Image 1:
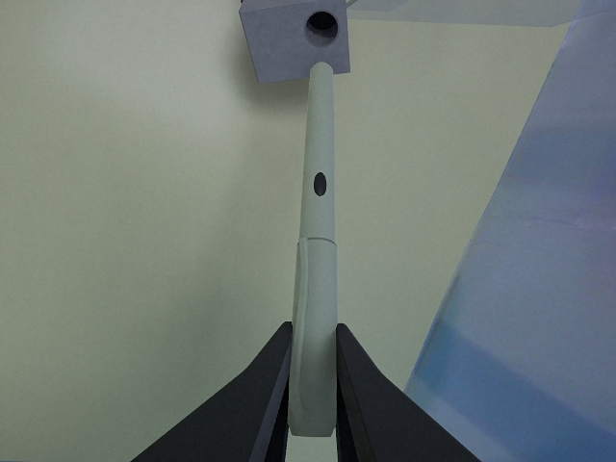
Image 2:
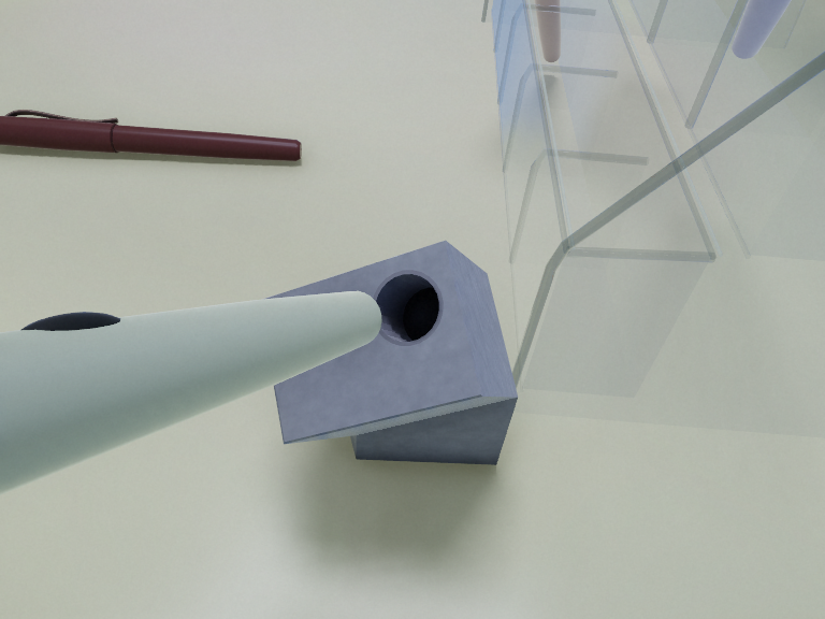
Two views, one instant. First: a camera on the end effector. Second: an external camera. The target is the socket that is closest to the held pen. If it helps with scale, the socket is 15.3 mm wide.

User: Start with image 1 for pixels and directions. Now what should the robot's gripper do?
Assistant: Swing the held pen's rear end 13° nearer to the camera, pivoting on its leading end. Shift the held pen 6 mm nearer to the camera. Then slide it straight in.
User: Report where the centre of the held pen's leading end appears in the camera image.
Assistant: (321, 69)
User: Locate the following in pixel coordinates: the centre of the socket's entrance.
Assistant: (321, 29)
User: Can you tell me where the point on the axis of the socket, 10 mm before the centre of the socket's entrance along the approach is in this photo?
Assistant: (321, 38)
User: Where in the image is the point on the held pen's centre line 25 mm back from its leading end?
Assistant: (320, 112)
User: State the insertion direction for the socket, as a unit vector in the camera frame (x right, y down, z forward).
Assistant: [0.04, -0.77, 0.63]
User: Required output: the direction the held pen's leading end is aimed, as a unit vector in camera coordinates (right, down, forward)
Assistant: [0.04, -0.89, 0.45]
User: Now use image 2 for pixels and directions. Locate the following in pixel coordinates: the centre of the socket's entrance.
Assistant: (406, 307)
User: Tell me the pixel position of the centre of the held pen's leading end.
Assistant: (360, 317)
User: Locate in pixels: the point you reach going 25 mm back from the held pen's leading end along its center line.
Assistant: (293, 334)
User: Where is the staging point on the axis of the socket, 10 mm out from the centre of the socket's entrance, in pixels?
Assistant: (390, 301)
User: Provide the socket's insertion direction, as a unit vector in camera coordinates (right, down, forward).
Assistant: [0.34, 0.13, 0.93]
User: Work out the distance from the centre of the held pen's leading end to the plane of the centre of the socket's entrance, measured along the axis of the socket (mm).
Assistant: 28
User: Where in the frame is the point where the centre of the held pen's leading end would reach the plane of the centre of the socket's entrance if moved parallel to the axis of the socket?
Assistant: (411, 332)
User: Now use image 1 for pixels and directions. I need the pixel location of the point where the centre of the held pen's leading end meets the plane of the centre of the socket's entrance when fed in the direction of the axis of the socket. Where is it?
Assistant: (322, 41)
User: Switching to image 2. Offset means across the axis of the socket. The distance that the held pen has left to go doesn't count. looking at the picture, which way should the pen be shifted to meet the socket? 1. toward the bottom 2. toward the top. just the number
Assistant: 2
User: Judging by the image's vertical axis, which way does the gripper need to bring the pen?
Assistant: Up
